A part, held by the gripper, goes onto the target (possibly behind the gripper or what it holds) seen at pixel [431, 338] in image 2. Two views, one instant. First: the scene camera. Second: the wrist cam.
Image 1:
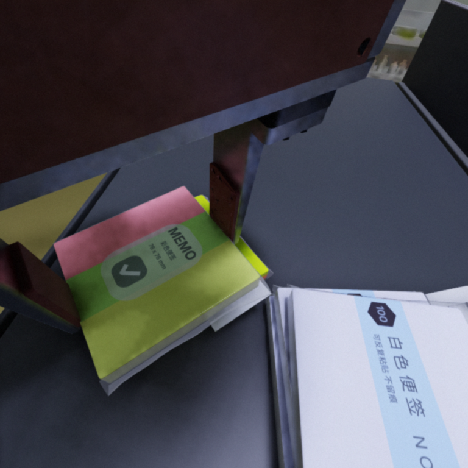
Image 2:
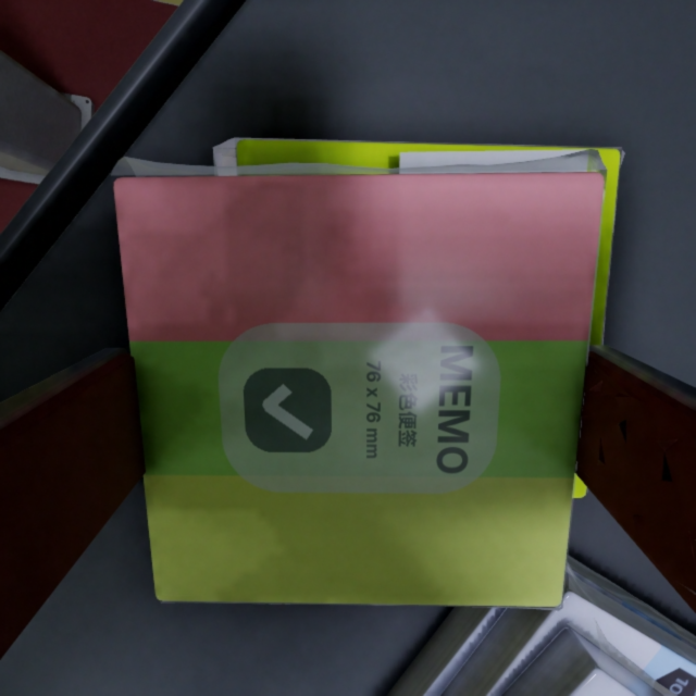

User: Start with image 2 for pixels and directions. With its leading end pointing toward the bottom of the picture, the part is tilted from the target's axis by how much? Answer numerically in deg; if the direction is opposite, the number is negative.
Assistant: -1
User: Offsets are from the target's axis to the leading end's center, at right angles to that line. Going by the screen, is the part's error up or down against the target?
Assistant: The error is down on the screen.
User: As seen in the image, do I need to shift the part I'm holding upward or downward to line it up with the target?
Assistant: upward
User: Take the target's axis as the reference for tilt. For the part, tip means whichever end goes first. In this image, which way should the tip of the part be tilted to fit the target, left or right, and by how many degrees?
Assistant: Left, 7 degrees
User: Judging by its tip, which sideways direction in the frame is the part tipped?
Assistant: Right
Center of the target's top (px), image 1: (177, 251)
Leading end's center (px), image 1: (158, 269)
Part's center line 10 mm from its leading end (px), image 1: (153, 259)
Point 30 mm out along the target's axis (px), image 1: (173, 215)
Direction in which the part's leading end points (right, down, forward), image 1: [0.01, 0.61, 0.79]
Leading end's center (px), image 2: (359, 397)
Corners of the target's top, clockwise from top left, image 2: (229, 134), (627, 144), (590, 499), (248, 518)
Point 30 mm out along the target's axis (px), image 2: (491, 369)
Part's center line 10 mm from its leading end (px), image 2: (359, 414)
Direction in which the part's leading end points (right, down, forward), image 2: [0.03, -0.18, 0.98]
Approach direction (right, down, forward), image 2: [-0.09, -0.17, 0.98]
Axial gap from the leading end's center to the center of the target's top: 6.5 mm
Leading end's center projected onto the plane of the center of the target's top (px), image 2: (356, 388)
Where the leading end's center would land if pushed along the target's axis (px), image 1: (160, 276)
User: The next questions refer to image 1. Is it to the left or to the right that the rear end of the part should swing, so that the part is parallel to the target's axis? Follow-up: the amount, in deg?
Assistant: 6 deg right
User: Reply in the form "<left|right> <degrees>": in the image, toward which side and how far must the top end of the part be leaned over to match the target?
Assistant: right 6
